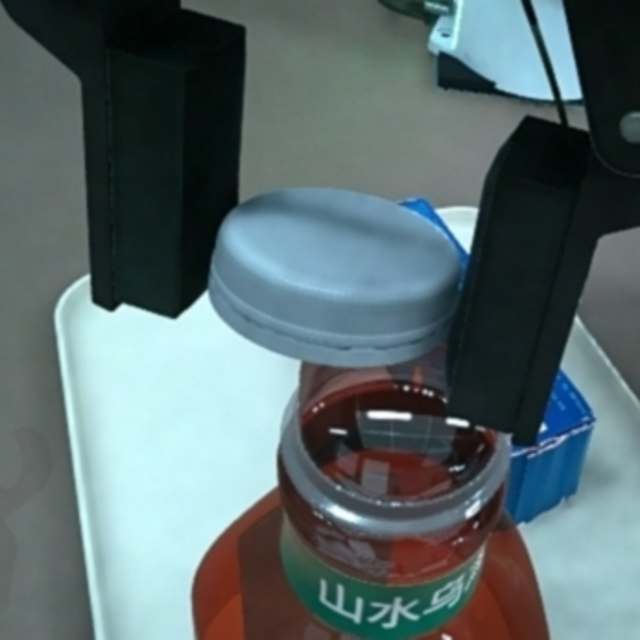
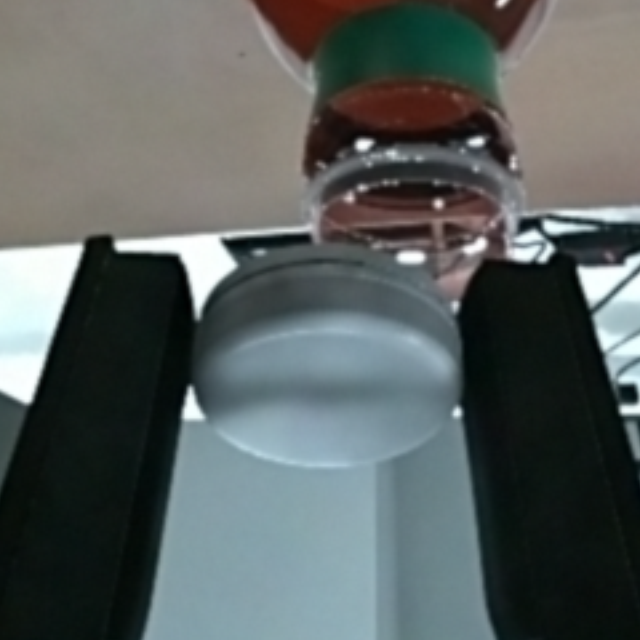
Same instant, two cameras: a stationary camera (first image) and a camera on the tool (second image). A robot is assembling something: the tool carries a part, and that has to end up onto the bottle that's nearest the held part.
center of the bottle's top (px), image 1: (405, 375)
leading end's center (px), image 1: (334, 297)
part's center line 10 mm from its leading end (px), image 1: (345, 244)
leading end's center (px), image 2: (327, 330)
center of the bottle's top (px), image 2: (413, 287)
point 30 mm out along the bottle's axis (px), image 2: (423, 493)
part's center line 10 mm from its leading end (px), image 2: (327, 391)
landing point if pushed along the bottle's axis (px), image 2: (330, 272)
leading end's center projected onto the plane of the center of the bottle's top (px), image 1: (332, 337)
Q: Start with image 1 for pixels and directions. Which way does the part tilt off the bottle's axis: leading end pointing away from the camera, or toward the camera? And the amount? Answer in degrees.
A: toward, 15°
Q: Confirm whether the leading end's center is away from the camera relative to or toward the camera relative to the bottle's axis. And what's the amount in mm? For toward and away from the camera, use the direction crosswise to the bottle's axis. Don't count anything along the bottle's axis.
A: away, 8 mm
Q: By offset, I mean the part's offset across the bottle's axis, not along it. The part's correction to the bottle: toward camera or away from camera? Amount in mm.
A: Toward camera, 8 mm.
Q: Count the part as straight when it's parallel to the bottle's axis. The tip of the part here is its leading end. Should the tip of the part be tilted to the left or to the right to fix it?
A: The tip should be tilted to the right.
